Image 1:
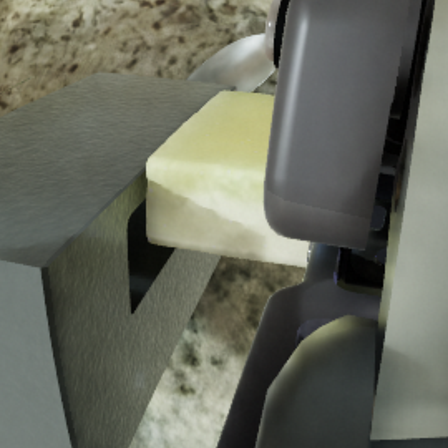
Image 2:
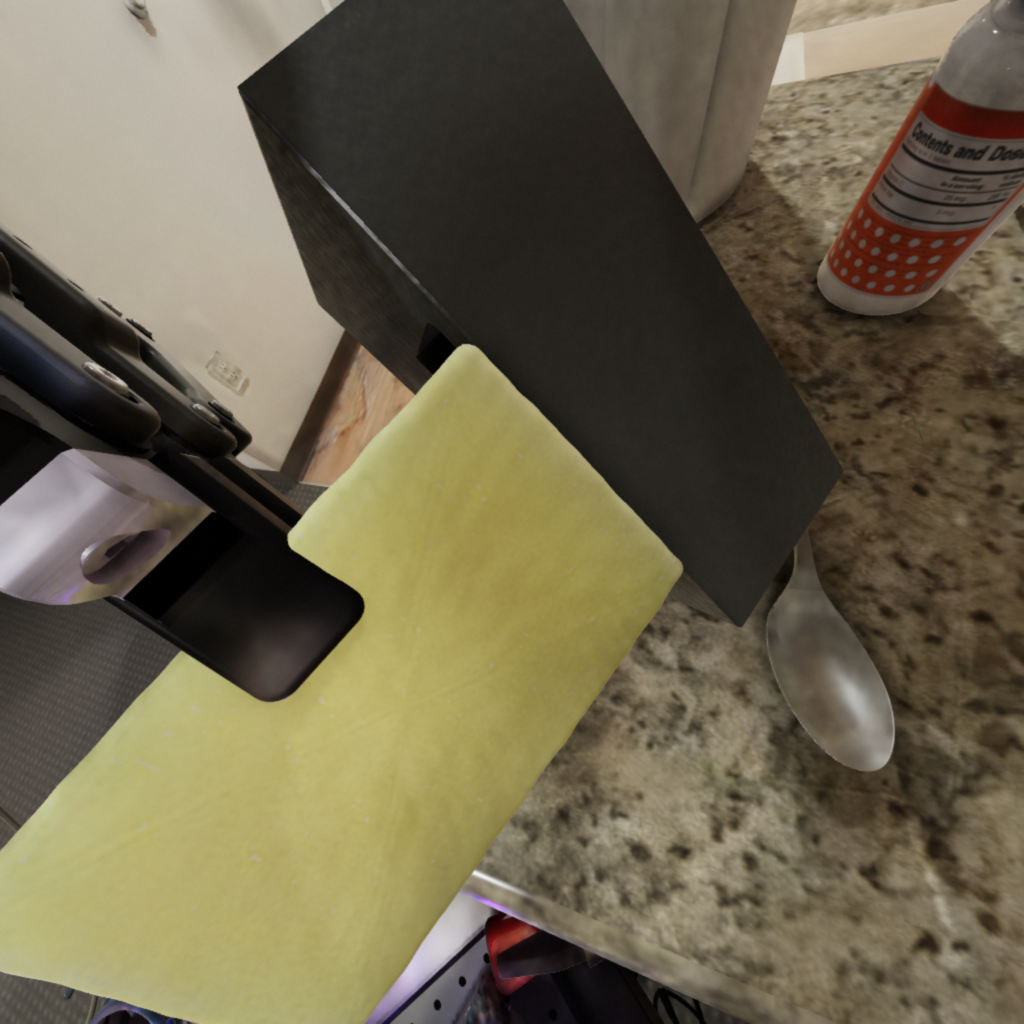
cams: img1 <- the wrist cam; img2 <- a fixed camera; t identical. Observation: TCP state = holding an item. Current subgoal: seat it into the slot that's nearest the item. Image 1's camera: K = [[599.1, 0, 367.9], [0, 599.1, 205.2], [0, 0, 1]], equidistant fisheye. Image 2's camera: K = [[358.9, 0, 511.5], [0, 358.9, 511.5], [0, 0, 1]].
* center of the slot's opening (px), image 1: (175, 208)
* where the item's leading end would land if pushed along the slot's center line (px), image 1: (183, 153)
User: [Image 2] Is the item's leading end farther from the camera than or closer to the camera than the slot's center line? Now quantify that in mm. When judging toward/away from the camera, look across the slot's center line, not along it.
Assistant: closer, 11.2 mm
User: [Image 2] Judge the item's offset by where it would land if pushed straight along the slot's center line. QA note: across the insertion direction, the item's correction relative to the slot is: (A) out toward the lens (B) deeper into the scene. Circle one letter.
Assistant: B
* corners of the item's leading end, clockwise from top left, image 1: (141, 158), (217, 88), (213, 151), (142, 243)
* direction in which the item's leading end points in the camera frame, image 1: [-0.99, -0.14, -0.04]
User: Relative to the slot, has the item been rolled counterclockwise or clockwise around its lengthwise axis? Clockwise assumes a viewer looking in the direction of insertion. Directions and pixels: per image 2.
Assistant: counterclockwise
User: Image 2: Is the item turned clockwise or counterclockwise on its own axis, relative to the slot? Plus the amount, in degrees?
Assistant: counterclockwise, 2 deg
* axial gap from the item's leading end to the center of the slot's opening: 0.2 mm
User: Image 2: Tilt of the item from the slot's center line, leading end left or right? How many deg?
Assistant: 0 deg
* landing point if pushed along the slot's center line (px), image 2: (572, 466)
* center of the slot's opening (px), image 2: (529, 450)
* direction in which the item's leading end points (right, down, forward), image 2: [0.63, -0.77, 0.15]
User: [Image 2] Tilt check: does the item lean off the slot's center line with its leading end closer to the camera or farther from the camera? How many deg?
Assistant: 0 deg
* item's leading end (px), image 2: (571, 466)
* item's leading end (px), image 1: (184, 153)
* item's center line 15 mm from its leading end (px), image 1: (236, 160)
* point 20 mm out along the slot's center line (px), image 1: (244, 218)
